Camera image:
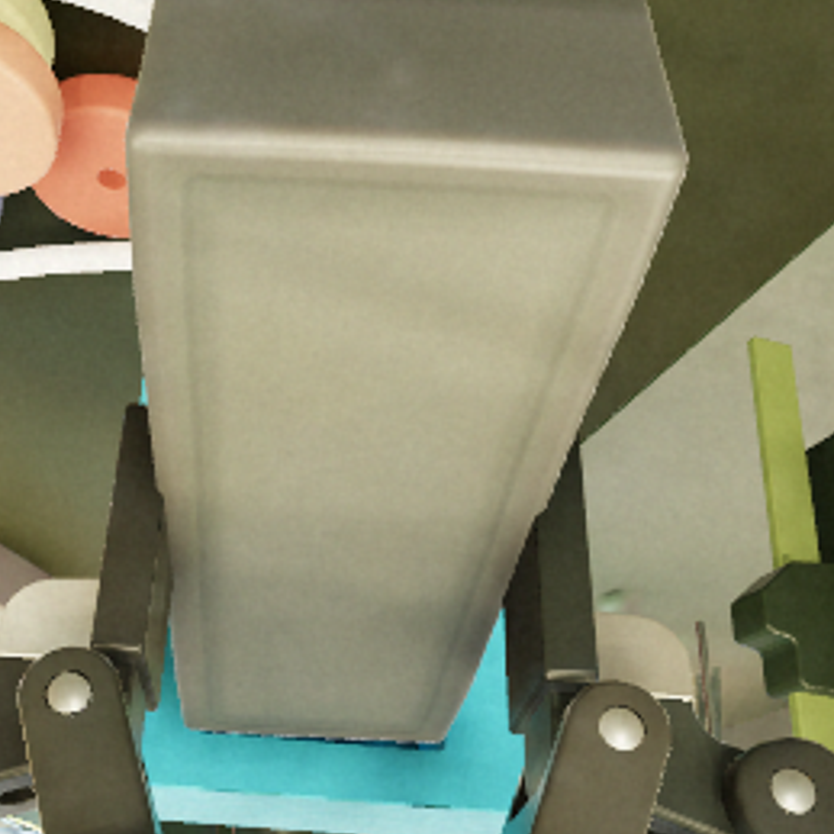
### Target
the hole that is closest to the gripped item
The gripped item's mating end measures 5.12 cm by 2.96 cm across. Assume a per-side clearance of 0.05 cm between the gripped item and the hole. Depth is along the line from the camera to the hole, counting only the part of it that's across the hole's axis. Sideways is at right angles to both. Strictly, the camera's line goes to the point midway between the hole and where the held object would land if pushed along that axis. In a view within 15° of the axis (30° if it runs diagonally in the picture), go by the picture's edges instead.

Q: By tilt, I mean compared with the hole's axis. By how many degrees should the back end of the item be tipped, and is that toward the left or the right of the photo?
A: 8°, toward the right.
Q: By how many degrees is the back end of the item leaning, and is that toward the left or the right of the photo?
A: 8°, toward the left.
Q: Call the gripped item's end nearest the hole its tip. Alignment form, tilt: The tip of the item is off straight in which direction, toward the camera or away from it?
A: The tip is off straight by 8° toward the camera.
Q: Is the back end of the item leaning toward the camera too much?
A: No
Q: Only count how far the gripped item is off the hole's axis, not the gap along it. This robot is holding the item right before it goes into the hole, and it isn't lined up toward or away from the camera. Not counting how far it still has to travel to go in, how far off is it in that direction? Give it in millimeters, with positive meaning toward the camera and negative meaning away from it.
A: +4 mm
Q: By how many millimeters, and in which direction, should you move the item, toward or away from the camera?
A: 4 mm away from the camera
